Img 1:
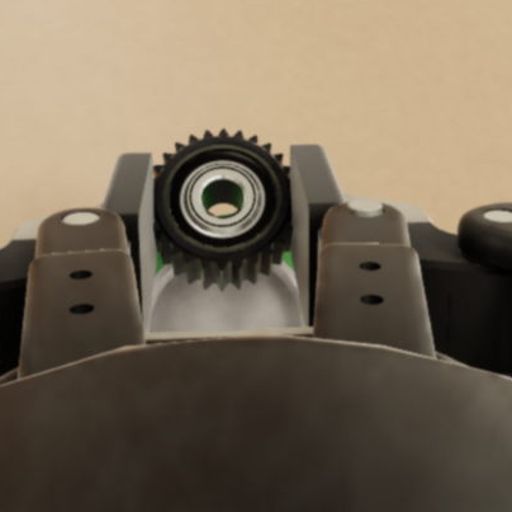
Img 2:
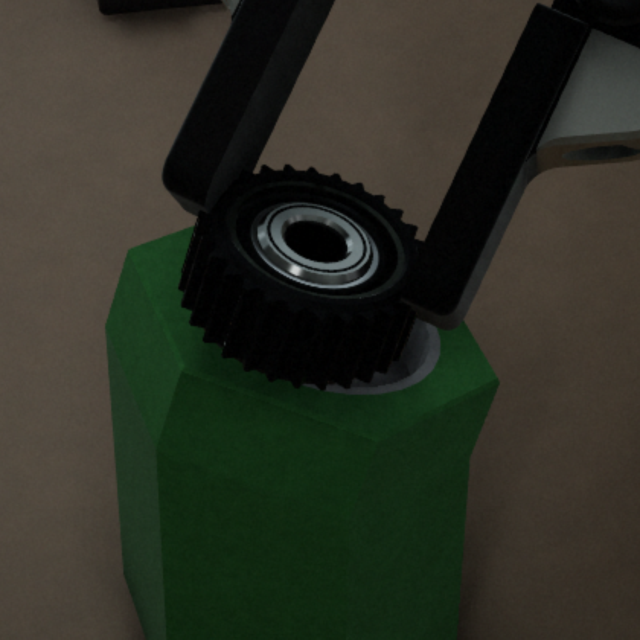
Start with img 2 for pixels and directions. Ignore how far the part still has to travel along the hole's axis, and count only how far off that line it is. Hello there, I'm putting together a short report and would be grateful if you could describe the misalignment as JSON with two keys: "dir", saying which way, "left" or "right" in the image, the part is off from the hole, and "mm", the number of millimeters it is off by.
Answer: {"dir": "left", "mm": 3}

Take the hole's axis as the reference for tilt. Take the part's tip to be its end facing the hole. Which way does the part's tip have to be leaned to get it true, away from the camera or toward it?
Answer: Toward

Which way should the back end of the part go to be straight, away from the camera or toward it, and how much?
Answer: Away from the camera, 7 degrees.

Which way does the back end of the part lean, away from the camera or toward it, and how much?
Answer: Toward the camera, 7 degrees.

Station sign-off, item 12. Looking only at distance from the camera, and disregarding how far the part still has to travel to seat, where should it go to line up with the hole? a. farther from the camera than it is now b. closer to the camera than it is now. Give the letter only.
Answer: a
